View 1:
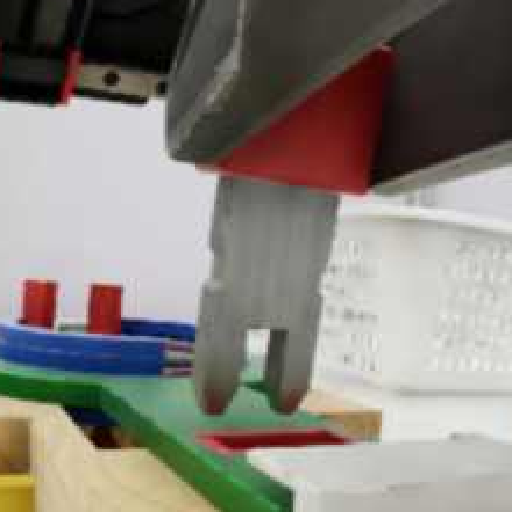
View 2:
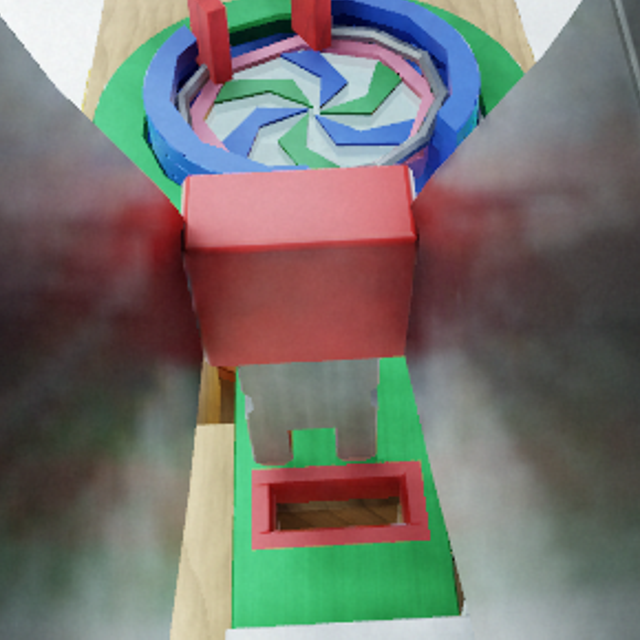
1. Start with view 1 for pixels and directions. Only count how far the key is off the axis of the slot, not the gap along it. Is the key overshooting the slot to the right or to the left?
left

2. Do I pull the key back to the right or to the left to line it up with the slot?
right

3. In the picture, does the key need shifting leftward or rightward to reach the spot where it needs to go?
It needs shifting rightward.

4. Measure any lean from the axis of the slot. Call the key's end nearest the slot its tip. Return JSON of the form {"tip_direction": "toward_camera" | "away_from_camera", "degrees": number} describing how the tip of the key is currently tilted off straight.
{"tip_direction": "away_from_camera", "degrees": 6}

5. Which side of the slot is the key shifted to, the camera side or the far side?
The far side, 4.1 mm.

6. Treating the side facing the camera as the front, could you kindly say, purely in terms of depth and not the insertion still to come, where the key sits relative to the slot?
Behind it

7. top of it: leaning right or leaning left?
right

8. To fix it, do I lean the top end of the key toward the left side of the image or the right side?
Left side

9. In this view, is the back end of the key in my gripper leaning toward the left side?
No
